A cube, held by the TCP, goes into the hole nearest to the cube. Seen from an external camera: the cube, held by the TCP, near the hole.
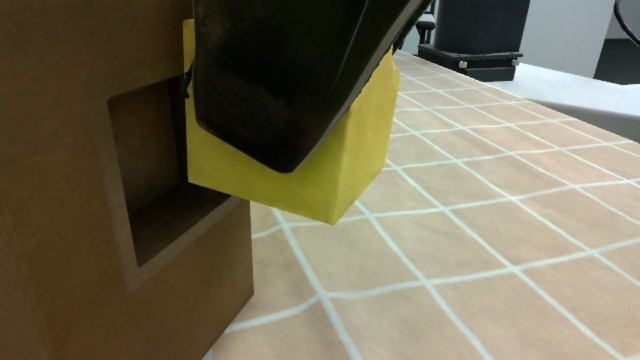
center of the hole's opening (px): (183, 158)
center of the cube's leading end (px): (231, 91)
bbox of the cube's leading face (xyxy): [181, 7, 271, 185]
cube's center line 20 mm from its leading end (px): (308, 109)
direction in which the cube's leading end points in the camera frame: [-0.91, -0.27, 0.32]
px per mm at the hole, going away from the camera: 2.7
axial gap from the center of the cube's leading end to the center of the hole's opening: 5 mm
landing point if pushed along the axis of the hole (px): (214, 88)
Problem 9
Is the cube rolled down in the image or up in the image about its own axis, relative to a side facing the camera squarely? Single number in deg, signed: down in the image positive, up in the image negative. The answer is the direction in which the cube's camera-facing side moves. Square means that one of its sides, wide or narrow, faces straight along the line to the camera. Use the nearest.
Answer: 20
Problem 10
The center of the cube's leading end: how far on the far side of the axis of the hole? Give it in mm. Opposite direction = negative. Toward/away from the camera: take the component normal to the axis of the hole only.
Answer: 8
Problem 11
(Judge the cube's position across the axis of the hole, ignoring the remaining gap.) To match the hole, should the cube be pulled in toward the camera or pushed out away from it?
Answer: Pulled in
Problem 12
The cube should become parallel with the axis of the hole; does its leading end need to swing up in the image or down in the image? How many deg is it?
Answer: 4 deg down
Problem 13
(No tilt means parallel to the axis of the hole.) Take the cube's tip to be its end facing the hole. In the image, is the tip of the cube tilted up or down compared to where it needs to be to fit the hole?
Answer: up
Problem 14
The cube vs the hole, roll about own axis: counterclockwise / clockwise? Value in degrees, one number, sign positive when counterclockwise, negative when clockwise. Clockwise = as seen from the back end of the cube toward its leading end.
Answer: -1
